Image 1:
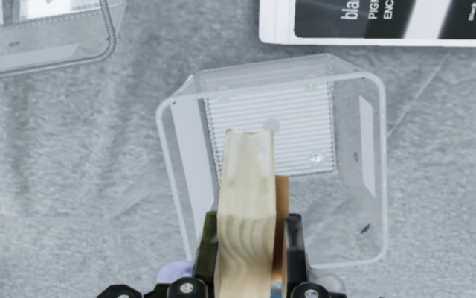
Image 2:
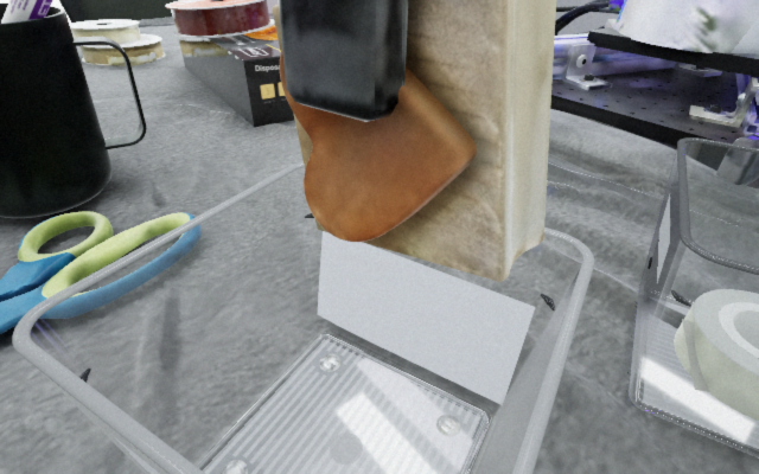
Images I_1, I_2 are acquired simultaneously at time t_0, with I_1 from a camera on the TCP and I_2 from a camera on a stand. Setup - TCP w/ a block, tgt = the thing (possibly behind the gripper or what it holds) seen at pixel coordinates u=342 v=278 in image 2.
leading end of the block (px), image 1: (248, 175)
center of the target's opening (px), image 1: (278, 186)
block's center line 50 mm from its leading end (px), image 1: (244, 264)
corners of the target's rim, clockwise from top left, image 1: (157, 104), (379, 74), (384, 258), (196, 278)
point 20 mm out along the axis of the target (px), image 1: (281, 209)
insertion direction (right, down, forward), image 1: [0.01, -0.42, 0.91]
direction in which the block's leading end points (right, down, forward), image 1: [0.04, -0.60, 0.80]
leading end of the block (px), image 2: (420, 235)
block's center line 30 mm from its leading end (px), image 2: (409, 101)
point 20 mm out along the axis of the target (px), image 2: (340, 205)
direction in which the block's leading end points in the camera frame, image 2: [0.11, 0.89, 0.43]
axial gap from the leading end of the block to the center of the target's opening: 10.0 mm
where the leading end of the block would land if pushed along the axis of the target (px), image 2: (416, 269)
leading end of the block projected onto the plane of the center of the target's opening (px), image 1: (248, 165)

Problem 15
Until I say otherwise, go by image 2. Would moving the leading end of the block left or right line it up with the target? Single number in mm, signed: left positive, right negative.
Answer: 17.7

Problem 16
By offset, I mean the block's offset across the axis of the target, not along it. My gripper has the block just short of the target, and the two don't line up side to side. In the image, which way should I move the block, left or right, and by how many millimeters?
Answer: Left, 17.7 mm

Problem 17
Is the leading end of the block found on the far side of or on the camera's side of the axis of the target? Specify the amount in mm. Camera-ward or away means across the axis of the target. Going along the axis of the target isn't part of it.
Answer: far side, 4.7 mm

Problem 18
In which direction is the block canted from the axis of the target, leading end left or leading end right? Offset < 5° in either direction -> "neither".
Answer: right

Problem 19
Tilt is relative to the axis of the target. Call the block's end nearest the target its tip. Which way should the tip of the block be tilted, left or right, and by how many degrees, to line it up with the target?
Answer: Left, 9 degrees

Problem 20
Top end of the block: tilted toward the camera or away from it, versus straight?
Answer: Away
